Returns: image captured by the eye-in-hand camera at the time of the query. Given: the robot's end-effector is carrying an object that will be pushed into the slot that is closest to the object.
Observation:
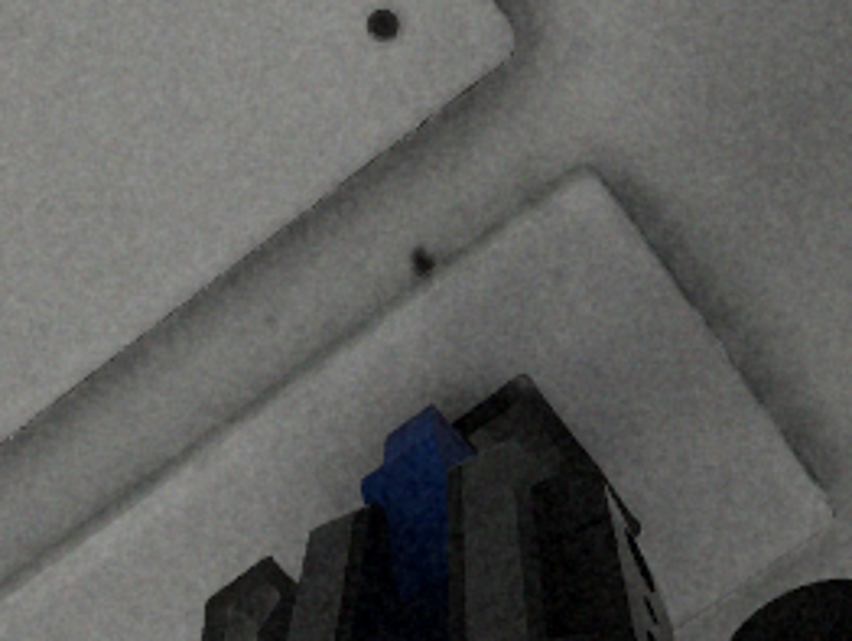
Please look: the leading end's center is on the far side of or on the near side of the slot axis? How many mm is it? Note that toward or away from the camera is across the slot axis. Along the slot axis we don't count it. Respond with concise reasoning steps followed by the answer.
Leading end at [461, 479], slot at [544, 483]
Gap along the axis ≈ 3.0 mm
Pushed straight in, it lands at [460, 469]
Its miss has a component of 23.9 px to the near side
Scale that way ≈ 8.27 px/mm
Offset = 23.9 / 8.27 = 2.9 mm
Answer: 2.9 mm to the near side
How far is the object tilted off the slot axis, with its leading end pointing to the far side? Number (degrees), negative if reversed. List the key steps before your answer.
If it were straight, the object would be seen about 23° from end-on
It's seen about 29° from end-on
Its tail end leans 29 - 23 = 6° to the far side, so its leading end points to the near side
Answer: -6
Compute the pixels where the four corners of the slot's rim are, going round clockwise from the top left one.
[465, 437], [520, 398], [620, 528], [565, 564]
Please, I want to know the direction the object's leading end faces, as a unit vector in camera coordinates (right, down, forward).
[0.07, -0.38, 0.92]
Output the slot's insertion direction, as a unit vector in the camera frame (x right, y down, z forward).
[0.07, -0.27, 0.96]
